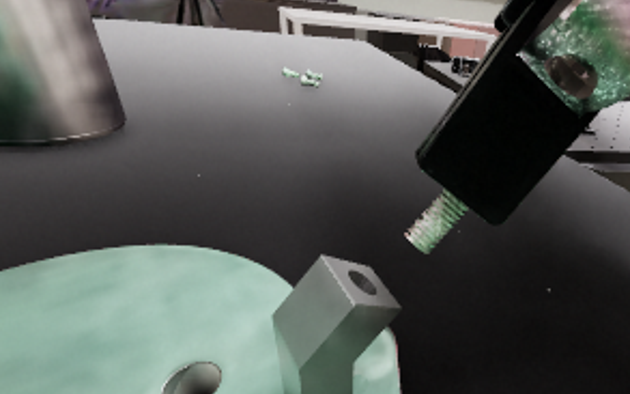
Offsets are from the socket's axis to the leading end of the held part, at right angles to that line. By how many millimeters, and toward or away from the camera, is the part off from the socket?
3.1 mm away from the camera.
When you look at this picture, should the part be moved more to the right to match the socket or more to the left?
left
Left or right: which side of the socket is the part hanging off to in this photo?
right
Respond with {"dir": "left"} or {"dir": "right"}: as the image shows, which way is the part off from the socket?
{"dir": "right"}
